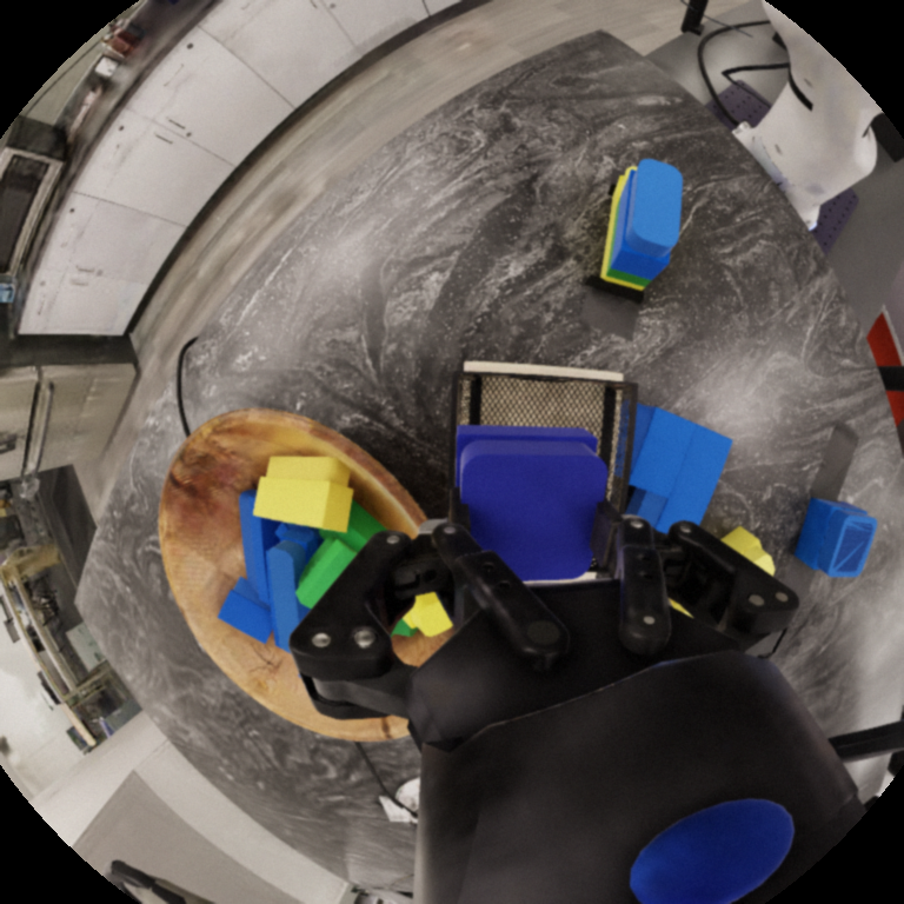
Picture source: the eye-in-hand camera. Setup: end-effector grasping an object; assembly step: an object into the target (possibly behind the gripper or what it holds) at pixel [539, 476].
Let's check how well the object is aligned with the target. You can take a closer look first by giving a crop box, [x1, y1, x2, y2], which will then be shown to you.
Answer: [320, 230, 730, 640]
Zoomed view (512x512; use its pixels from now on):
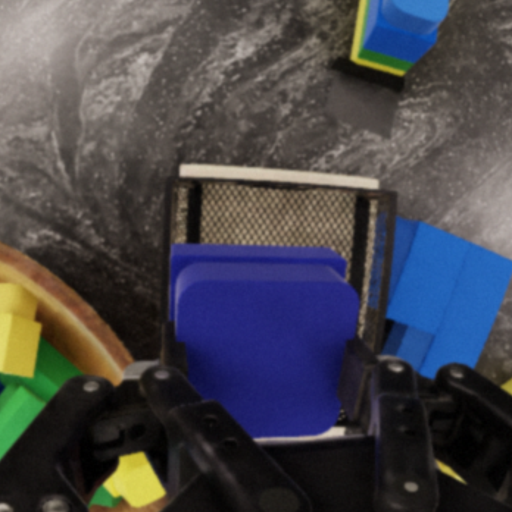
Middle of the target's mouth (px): (273, 308)
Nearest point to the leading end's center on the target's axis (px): (273, 315)
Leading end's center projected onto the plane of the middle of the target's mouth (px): (249, 313)
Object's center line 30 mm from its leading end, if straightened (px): (243, 342)
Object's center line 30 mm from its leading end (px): (261, 355)
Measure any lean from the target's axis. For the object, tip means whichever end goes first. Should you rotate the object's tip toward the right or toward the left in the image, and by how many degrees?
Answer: Toward the right, 12°
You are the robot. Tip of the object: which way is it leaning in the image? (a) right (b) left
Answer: b
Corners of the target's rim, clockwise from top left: (172, 179), (390, 193), (360, 426), (162, 407)
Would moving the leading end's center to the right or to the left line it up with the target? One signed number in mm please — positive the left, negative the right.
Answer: -10
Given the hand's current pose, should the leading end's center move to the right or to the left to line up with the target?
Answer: Right
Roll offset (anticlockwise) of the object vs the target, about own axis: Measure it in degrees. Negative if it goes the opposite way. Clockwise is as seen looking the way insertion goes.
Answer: 1
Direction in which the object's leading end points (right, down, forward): [0.01, -0.31, 0.95]
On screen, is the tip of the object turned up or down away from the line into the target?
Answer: up
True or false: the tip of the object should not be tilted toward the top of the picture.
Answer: True
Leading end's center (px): (248, 321)
